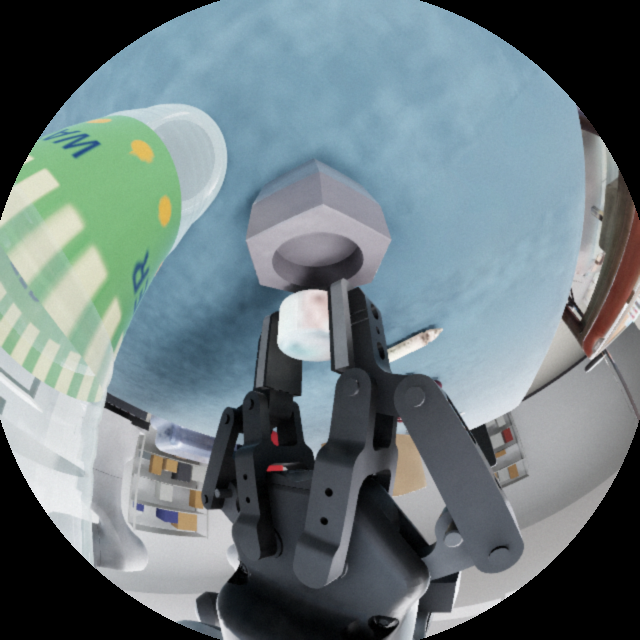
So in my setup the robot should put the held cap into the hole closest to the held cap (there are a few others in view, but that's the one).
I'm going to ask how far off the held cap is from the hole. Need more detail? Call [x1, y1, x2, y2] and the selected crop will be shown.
[220, 190, 410, 380]
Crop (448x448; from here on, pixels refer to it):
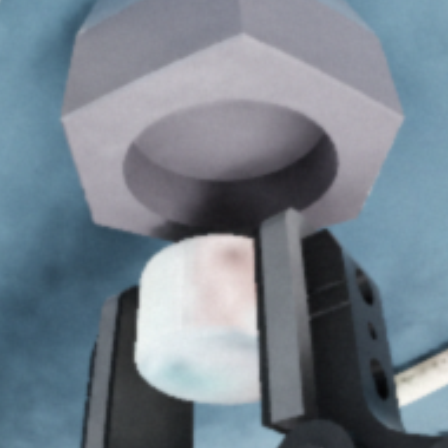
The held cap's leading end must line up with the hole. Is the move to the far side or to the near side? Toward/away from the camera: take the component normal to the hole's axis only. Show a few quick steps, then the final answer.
Leading end at (222, 283), hole at (231, 174)
Gap along the axis ≈ 8.9 mm
Pushed straight in, it lands at (220, 243)
Its miss has a component of 68.1 px to the far side
Scale that way ≈ 2.86 px/mm
Offset = 68.1 / 2.86 = 23.8 mm
So: near side
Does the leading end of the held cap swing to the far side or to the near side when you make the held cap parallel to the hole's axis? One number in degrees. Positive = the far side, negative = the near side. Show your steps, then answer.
If it were straight, the held cap would be seen about 66° from end-on
It's seen about 55° from end-on
Its tail end leans 66 - 55 = 11° to the near side, so its leading end points to the far side
So: -11
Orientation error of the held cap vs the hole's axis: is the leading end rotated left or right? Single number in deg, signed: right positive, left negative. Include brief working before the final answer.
Leading end at (222, 283)
10 mm back along its center line: (221, 327)
If it were straight, that would be at (225, 331)
The difference has a component of 3.1 px left
At about 5.32 px/mm, that's 3.1 / 5.32 = 0.6 mm
Its tail end leans asin(0.6 / 10) = 3° that way, so its leading end points right
So: 3
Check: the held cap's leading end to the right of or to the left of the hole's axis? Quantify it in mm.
left, 2.6 mm
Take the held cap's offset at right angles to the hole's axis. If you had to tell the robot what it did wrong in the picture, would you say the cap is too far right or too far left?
I'd say it's too far left.
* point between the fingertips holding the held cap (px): (220, 304)
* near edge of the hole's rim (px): (229, 99)
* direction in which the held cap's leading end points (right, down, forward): [0.01, -0.84, 0.54]
